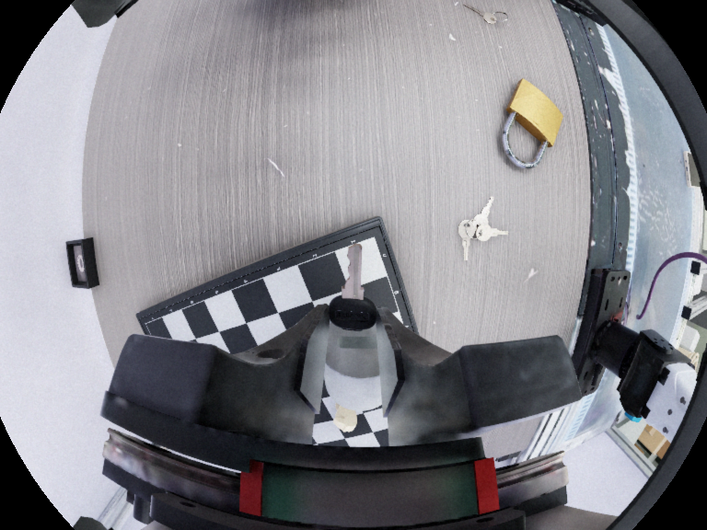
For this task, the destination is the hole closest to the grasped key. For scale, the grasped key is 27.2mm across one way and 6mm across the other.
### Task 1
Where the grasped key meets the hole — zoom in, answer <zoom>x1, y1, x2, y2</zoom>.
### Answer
<zoom>240, 220, 450, 430</zoom>
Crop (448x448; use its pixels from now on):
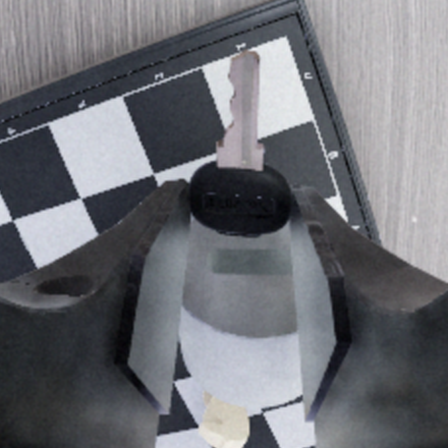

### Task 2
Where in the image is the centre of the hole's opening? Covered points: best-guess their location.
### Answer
[259, 261]

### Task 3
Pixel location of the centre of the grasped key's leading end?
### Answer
[239, 229]

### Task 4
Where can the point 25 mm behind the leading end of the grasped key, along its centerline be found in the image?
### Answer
[240, 174]

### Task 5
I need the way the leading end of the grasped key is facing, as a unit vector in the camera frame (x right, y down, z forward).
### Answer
[-0.01, 0.71, 0.70]

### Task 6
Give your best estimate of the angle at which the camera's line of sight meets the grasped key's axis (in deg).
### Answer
32.0

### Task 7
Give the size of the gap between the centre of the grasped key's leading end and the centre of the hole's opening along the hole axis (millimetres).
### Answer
14.4

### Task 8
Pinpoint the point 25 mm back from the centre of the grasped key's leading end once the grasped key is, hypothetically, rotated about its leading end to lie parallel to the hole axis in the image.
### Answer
[239, 163]

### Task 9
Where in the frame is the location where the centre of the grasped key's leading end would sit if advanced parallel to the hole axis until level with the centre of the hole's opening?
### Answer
[239, 260]

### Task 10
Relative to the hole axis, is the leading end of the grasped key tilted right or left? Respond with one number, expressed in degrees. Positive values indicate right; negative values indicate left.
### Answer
-0.8

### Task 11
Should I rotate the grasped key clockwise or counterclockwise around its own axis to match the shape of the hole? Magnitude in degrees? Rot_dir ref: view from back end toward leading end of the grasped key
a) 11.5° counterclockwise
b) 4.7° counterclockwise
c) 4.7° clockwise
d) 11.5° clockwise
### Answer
b

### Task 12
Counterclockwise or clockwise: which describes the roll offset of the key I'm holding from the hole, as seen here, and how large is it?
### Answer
Clockwise, 4.7°.

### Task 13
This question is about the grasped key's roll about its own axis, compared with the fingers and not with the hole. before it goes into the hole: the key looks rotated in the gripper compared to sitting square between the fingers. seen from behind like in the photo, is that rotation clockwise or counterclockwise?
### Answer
clockwise

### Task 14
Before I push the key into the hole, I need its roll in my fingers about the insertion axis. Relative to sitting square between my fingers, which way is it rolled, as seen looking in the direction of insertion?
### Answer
Clockwise

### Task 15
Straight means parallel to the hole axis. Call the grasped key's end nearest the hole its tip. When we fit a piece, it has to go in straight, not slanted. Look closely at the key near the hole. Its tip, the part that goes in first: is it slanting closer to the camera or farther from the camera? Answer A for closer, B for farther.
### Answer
B

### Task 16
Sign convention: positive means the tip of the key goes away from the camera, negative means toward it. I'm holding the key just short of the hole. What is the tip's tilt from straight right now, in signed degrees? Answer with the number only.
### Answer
9.0

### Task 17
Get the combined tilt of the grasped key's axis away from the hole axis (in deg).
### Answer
9.0
